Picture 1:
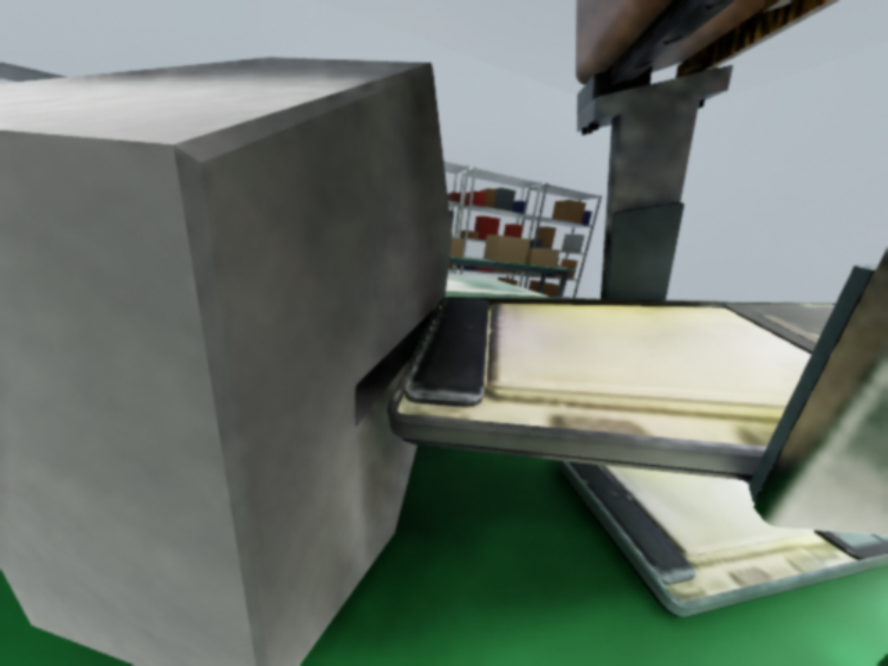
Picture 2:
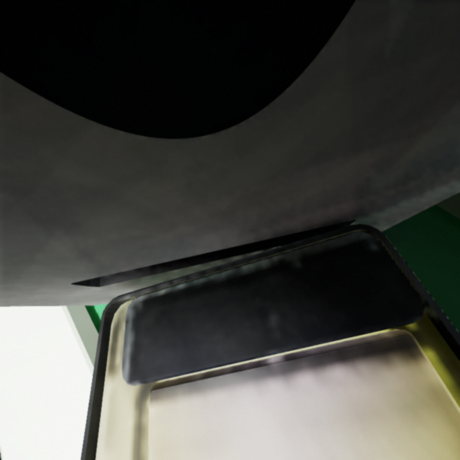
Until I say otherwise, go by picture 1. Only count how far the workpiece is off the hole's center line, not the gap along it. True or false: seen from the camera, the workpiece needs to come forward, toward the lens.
True

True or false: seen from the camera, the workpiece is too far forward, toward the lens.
False

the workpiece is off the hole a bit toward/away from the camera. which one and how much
away, 1.7 mm

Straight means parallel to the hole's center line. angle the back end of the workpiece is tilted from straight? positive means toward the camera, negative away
+3°

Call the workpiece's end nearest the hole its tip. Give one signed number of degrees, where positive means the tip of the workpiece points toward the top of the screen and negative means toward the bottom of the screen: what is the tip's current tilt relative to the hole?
-7
